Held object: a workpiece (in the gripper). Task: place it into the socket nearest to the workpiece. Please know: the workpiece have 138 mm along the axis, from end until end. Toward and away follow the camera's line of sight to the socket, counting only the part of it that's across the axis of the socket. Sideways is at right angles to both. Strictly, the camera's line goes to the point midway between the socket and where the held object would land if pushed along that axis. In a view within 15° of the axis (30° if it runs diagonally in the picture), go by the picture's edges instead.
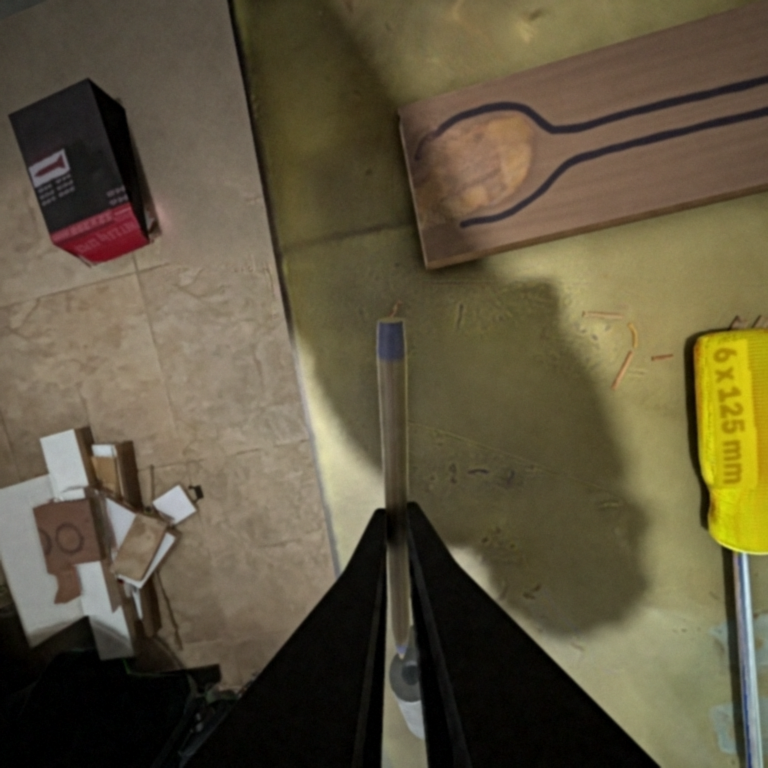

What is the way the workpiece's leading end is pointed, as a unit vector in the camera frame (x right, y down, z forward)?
[0.04, 0.91, 0.41]
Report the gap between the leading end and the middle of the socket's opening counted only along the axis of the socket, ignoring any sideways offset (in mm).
4
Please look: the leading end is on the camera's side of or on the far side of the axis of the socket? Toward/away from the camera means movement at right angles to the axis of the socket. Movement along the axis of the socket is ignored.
Far side
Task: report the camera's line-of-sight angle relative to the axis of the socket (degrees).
22
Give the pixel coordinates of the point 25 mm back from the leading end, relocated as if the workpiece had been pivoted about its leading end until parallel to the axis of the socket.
(389, 623)
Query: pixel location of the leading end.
(401, 656)
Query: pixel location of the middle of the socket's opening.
(411, 672)
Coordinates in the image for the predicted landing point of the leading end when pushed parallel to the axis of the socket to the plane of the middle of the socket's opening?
(403, 661)
